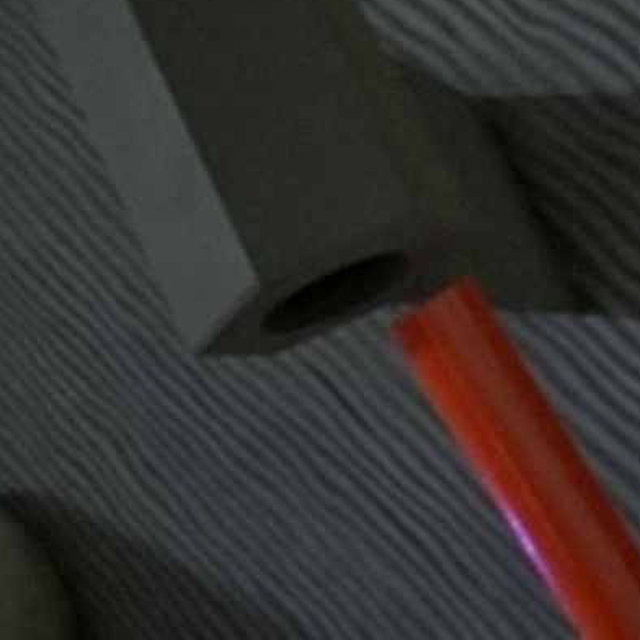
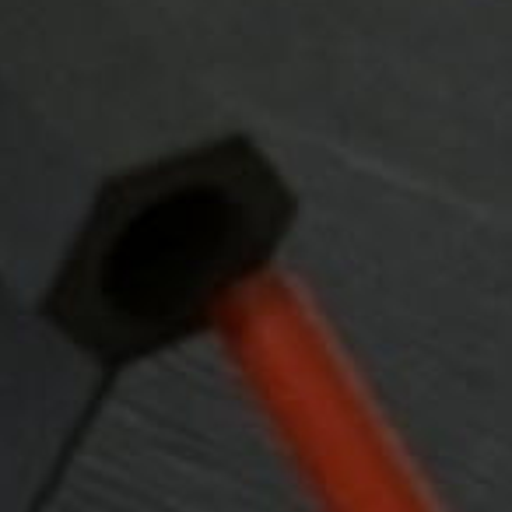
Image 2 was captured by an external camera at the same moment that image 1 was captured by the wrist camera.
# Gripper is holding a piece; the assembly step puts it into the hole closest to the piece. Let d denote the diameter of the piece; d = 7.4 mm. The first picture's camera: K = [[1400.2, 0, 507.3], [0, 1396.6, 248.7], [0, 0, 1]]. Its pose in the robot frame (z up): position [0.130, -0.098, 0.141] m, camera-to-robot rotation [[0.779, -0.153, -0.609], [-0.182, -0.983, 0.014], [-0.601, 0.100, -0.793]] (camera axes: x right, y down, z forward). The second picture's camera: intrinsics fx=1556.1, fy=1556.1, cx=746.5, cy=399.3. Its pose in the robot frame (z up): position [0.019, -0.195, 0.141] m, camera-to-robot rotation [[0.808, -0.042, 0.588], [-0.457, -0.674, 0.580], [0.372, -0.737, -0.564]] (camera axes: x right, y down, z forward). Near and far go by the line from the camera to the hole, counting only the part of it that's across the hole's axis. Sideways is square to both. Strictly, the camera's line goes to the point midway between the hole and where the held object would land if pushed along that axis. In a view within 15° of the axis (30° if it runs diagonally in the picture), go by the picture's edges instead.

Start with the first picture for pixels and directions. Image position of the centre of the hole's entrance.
(338, 293)
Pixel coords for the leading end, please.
(427, 301)
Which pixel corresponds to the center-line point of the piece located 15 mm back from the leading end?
(534, 471)
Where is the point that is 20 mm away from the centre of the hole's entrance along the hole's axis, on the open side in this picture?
(455, 534)
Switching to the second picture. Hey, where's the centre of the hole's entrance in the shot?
(176, 255)
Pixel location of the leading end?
(252, 300)
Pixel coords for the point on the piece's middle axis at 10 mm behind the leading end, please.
(313, 400)
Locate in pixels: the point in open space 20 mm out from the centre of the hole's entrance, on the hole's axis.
(340, 416)
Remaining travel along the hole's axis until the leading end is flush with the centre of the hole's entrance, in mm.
3.8 mm
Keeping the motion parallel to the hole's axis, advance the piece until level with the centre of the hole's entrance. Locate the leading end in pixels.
(223, 272)
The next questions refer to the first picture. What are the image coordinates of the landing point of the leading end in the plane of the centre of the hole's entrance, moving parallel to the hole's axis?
(405, 257)
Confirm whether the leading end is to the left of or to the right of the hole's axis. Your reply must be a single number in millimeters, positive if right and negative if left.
+5.7
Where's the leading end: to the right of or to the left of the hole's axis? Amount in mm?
Right, 5.7 mm
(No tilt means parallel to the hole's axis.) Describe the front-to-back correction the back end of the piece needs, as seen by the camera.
Leaning toward the camera
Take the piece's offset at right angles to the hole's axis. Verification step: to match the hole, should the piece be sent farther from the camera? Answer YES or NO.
YES
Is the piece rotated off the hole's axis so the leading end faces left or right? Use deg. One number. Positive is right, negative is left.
-6
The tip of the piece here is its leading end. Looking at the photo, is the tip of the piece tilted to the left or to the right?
To the left.
